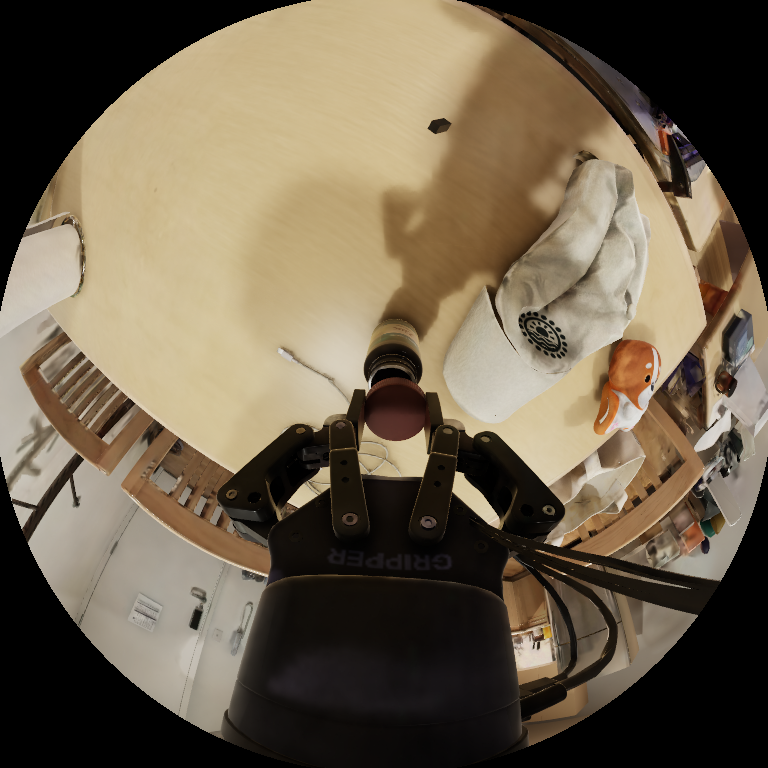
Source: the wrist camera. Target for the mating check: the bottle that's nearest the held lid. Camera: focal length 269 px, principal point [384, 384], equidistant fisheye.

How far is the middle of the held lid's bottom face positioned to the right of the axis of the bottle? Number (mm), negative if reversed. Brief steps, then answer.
Leading end at [395, 406], bottle at [392, 386]
Gap along the axis ≈ 23.4 mm
Pushed straight on, it lands at [396, 387]
Its miss has a component of 4.7 px to the right
Scale that way ≈ 1.38 px/mm
Offset = 4.7 / 1.38 = 3.4 mm
Answer: 3.4
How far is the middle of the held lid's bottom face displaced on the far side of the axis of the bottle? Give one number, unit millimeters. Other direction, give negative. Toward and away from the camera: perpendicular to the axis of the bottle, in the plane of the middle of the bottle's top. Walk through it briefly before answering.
Leading end at [395, 406], bottle at [392, 386]
Gap along the axis ≈ 23.4 mm
Pushed straight on, it lands at [396, 387]
Its miss has a component of 0.3 px further from the camera
Scale that way ≈ 1.17 px/mm
Offset = 0.3 / 1.17 = 0.3 mm
Answer: 0.3
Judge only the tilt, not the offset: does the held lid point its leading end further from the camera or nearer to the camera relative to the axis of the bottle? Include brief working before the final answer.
Leading end at [395, 406]
10 mm back along its center line: [395, 414]
If it were straight, that would be at [395, 416]
The difference has a component of 2.0 px nearer to the camera
At about 1.26 px/mm, that's 2.0 / 1.26 = 1.6 mm
Its back end leans asin(1.6 / 10) = 9° that way, so its leading end points further from the camera
Answer: Further
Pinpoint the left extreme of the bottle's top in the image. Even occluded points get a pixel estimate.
[367, 385]
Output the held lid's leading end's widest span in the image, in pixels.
63
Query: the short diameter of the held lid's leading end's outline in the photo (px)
56
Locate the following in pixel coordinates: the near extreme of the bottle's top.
[392, 365]
